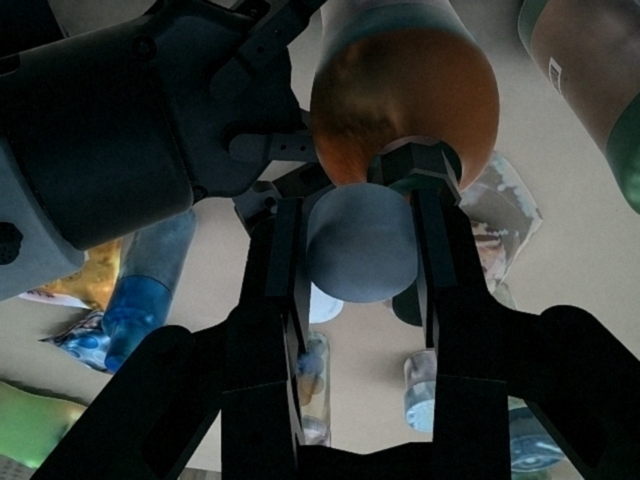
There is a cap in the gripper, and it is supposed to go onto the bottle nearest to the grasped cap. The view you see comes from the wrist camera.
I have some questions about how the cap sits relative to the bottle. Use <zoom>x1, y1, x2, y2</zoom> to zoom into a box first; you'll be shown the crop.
<zoom>150, 30, 510, 390</zoom>
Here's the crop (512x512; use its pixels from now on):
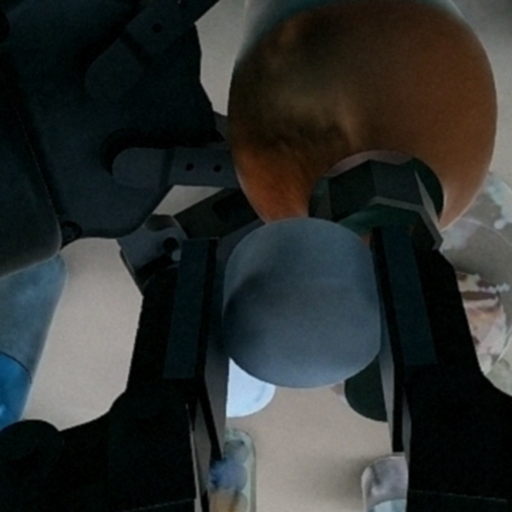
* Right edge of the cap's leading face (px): [376, 265]
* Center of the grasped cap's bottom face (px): [300, 274]
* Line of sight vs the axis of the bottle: 38°
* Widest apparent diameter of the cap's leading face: 152 px
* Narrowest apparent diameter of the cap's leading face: 112 px
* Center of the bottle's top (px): [380, 248]
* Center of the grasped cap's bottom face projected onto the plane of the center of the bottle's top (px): [299, 263]

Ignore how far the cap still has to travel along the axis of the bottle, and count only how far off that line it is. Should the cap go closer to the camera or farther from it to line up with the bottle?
Closer
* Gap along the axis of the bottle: 0.36 cm
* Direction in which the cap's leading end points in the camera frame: [0.03, -0.69, 0.72]

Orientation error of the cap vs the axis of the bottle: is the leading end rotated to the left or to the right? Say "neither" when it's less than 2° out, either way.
neither
